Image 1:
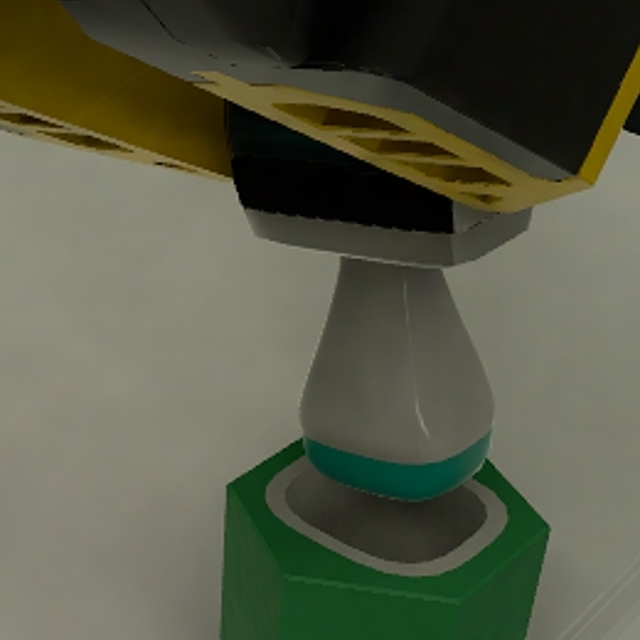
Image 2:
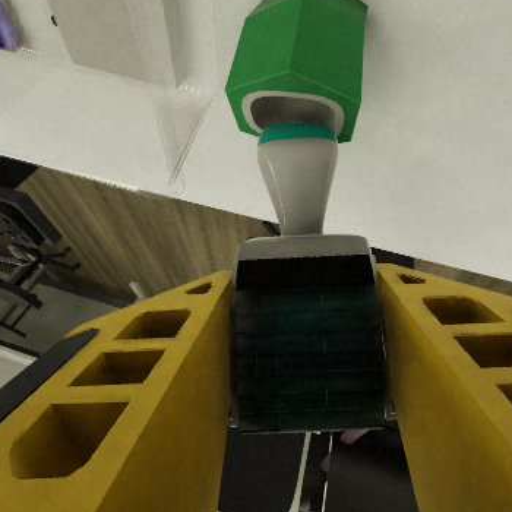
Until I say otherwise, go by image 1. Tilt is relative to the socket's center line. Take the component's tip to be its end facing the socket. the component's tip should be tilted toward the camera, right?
no

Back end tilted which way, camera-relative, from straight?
Away from the camera.

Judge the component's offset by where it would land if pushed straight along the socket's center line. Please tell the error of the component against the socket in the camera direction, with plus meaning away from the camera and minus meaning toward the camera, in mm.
+5.2 mm

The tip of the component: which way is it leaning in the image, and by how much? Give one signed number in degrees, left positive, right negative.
-8.8°

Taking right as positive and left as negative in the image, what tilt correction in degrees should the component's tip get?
-8.8°

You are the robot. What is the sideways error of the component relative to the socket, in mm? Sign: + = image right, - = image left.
+1.3 mm
